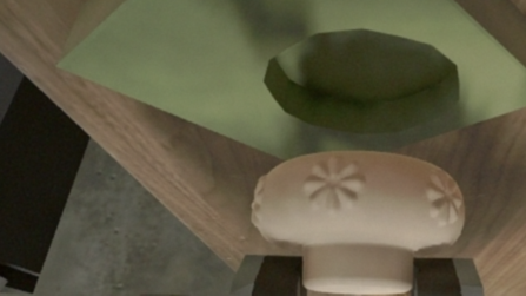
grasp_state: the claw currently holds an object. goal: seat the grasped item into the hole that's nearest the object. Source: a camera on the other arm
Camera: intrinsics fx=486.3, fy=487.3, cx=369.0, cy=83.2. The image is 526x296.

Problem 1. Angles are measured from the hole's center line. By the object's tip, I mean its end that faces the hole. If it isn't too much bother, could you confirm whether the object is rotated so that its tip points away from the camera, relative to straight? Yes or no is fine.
No
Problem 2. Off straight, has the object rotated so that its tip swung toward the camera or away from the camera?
Toward the camera
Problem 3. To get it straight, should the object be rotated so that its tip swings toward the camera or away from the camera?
Away from the camera
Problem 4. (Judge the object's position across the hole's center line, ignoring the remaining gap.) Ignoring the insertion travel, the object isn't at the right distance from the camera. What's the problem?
It's too far from the camera.
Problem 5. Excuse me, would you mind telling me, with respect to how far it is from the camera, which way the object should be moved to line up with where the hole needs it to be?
Nearer the camera
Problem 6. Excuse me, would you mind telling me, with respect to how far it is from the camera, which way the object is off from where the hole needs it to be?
Too far from the camera
